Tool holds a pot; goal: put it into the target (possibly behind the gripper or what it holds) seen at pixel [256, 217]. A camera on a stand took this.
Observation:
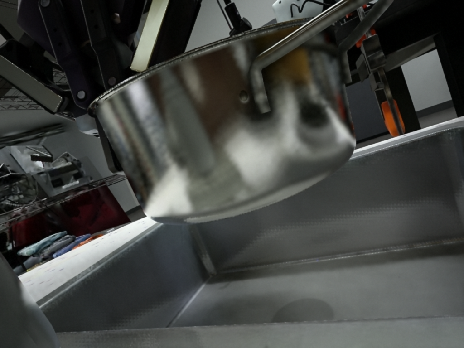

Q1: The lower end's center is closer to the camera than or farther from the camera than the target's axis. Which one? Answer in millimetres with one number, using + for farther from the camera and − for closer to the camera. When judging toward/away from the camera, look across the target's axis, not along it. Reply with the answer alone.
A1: 10
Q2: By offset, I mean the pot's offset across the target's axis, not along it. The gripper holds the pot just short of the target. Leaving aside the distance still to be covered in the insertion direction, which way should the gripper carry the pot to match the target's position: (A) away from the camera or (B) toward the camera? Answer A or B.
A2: B
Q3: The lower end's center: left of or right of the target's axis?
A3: Right
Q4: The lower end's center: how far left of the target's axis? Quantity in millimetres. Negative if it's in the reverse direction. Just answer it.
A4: -3
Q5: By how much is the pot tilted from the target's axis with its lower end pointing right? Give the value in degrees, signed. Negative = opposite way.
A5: -3
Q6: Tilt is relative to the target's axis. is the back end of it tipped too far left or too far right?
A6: right
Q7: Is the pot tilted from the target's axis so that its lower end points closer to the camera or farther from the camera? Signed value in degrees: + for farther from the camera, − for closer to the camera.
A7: 4
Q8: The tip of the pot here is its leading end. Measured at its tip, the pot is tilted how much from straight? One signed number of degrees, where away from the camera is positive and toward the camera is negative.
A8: +4°
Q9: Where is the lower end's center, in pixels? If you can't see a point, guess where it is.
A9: (249, 183)
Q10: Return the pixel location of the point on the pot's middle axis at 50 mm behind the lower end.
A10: (220, 97)
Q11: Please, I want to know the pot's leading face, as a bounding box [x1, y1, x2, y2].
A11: [162, 152, 345, 227]
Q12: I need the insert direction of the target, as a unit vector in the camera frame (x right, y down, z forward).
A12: [0.38, 0.92, 0.11]
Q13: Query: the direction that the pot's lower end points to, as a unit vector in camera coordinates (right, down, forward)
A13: [0.32, 0.93, 0.18]
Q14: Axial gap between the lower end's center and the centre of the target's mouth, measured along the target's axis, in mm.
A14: 17 mm
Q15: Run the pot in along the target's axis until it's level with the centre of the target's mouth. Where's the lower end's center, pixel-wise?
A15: (260, 210)
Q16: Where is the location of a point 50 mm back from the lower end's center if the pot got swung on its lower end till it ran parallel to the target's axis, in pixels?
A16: (215, 100)
